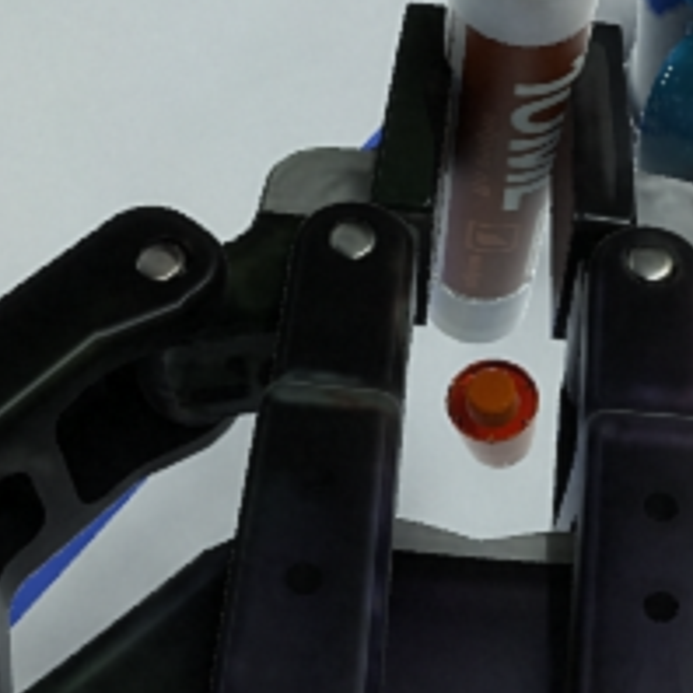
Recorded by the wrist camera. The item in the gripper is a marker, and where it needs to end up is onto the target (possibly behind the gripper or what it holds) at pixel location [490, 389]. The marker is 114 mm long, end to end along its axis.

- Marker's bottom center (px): (475, 298)
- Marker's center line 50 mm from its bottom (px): (500, 137)
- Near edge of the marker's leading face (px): (484, 344)
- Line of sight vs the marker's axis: 26 degrees
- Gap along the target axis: 36 mm
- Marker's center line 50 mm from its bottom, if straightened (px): (444, 130)
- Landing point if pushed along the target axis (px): (491, 380)
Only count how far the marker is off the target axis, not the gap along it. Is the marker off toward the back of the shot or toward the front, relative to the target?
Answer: Toward the back
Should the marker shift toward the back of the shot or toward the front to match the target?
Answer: Toward the front
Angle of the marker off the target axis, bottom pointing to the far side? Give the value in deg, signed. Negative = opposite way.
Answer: 3
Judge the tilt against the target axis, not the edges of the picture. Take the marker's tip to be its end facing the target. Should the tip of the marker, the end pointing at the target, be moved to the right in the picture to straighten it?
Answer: Yes
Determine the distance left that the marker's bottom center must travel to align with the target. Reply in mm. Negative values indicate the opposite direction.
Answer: 1
